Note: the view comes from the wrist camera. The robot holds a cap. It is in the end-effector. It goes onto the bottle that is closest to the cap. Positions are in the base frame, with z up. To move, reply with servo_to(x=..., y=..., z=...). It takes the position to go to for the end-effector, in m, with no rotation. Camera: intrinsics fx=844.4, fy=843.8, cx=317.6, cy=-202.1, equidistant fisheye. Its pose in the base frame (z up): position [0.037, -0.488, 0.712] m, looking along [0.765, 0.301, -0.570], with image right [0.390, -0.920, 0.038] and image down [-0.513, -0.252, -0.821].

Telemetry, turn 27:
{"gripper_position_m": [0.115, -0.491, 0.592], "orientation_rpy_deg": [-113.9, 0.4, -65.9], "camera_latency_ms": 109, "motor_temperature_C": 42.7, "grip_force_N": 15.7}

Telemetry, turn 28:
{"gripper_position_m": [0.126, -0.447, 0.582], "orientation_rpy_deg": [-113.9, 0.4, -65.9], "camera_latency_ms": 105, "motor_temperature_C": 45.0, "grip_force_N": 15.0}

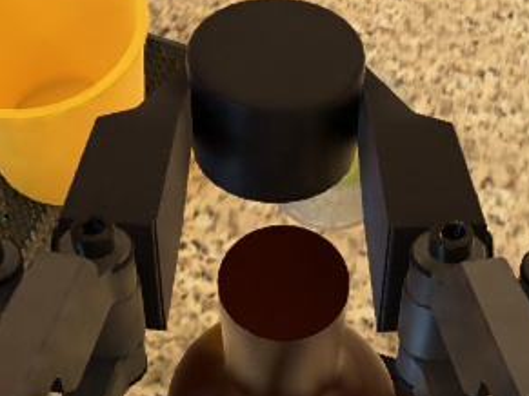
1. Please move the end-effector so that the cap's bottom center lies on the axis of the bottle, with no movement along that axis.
servo_to(x=0.113, y=-0.455, z=0.582)
